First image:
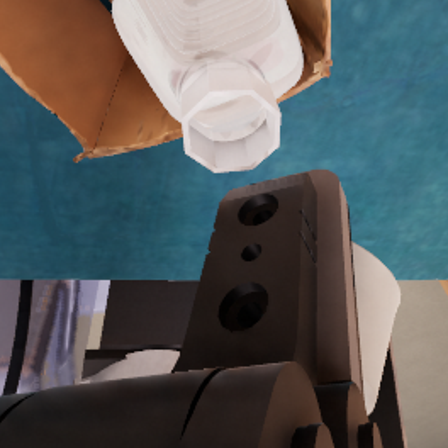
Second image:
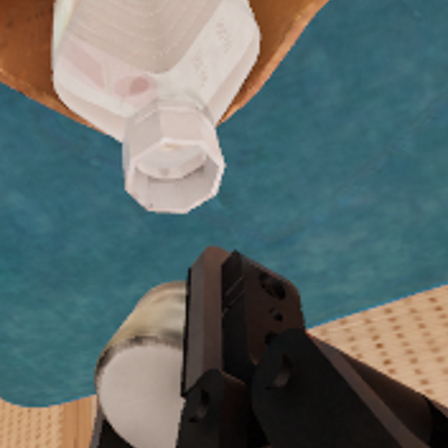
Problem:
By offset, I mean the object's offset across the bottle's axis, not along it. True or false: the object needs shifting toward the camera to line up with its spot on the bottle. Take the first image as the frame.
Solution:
True
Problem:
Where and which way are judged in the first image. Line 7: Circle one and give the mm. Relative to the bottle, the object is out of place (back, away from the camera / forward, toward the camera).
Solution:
Back, away from the camera, 12.5 mm
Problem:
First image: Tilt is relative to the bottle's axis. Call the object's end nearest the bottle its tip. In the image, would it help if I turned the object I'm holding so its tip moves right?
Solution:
No
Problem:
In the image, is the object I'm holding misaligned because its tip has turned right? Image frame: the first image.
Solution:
Yes
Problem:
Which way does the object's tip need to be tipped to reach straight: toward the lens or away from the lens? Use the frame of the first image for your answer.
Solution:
Away from the lens, by 3.7°.
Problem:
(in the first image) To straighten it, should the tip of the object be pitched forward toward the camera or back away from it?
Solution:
The tip should be pitched back away from the camera.
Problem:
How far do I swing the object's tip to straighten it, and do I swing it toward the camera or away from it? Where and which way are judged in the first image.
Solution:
3.7°, away from the camera
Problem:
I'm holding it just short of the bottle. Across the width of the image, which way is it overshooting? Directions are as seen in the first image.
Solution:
To the right.
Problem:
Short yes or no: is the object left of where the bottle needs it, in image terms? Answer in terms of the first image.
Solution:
No
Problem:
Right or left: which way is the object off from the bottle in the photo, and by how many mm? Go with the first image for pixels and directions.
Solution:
Right, 11.5 mm
